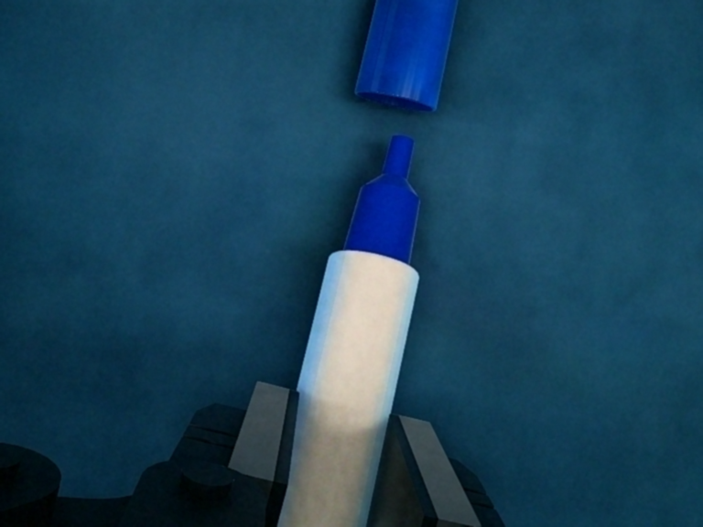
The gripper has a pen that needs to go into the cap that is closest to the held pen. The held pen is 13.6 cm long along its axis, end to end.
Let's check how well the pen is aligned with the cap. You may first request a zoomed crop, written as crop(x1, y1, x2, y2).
crop(250, 80, 500, 330)
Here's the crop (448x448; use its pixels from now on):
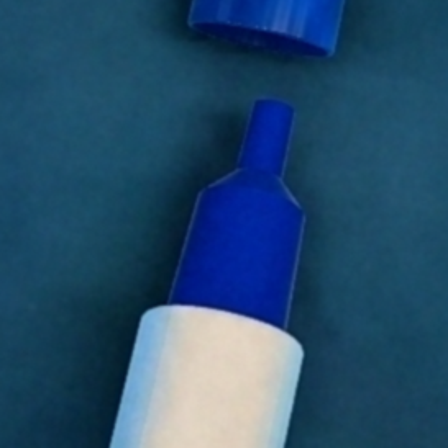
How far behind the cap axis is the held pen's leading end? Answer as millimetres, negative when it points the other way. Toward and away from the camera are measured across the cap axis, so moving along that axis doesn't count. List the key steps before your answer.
Leading end at (273, 108), cap at (260, 40)
Gap along the axis ≈ 6.3 mm
Pushed straight in, it lands at (288, 42)
Its miss has a component of 3.7 px toward the viewer
Scale that way ≈ 1.33 px/mm
Offset = 3.7 / 1.33 = 2.8 mm
So: -2.8
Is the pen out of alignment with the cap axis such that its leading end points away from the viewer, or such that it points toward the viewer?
Away
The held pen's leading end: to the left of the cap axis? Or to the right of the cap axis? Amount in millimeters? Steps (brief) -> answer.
Leading end at (273, 108), cap at (260, 40)
Gap along the axis ≈ 6.3 mm
Pushed straight in, it lands at (288, 42)
Its miss has a component of 28.4 px to the right
Scale that way ≈ 10.63 px/mm
Offset = 28.4 / 10.63 = 2.7 mm
So: Right, 2.7 mm
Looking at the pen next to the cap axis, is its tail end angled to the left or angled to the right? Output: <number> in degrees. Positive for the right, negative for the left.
0
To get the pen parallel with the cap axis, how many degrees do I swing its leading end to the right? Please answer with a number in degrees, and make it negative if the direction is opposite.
0
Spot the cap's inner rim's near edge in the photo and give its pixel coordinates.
(261, 30)
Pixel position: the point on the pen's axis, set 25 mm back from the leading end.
(216, 362)
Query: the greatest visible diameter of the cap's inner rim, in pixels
138 px
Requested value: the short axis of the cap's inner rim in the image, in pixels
17 px
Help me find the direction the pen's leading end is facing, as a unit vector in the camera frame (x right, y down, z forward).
[0.22, -0.95, 0.24]
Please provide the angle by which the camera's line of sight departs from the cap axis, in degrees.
83 deg
